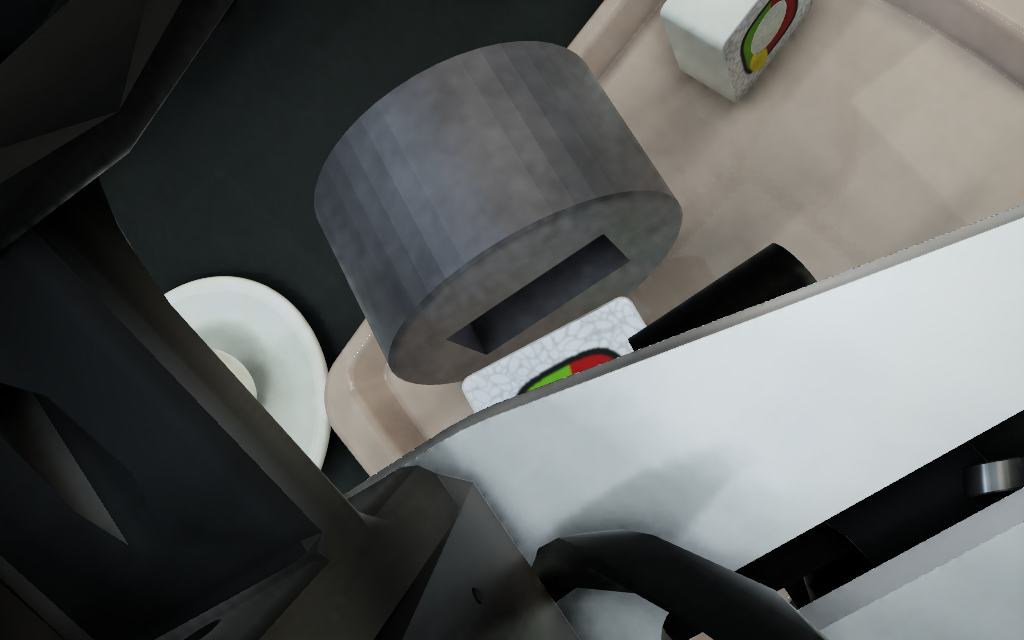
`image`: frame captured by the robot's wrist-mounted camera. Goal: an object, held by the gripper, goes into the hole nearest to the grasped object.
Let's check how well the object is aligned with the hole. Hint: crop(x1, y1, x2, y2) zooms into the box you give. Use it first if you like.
crop(330, 120, 760, 550)
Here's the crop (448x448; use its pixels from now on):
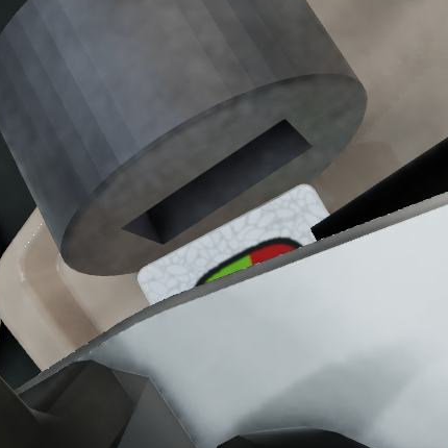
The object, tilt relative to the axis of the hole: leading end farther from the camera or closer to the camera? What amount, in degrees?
1° closer
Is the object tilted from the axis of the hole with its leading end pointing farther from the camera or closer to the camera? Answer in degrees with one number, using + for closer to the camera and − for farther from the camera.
+1
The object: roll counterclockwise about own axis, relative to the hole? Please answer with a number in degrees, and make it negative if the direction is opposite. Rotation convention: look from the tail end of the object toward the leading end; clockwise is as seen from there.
-16
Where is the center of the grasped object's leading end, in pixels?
[225, 240]
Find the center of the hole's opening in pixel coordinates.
[219, 186]
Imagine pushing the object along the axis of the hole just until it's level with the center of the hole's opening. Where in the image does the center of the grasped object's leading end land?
[201, 197]
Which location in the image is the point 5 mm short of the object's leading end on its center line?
[237, 261]
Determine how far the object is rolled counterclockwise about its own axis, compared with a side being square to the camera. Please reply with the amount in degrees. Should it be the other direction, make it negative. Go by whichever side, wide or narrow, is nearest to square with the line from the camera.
-4
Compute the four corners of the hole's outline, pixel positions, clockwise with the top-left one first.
[120, 228], [284, 118], [312, 146], [163, 244]
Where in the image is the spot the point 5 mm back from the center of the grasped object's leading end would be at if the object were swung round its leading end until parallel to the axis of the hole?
[237, 261]
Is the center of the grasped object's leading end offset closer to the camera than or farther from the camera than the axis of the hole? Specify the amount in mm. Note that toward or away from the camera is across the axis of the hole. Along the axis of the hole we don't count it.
0.2 mm farther
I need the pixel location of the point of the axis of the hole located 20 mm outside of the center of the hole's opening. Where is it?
[267, 270]
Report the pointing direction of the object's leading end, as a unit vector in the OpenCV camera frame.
[-0.46, -0.83, 0.32]
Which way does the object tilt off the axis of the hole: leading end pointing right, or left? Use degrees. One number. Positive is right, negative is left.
0
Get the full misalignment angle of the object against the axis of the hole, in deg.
1
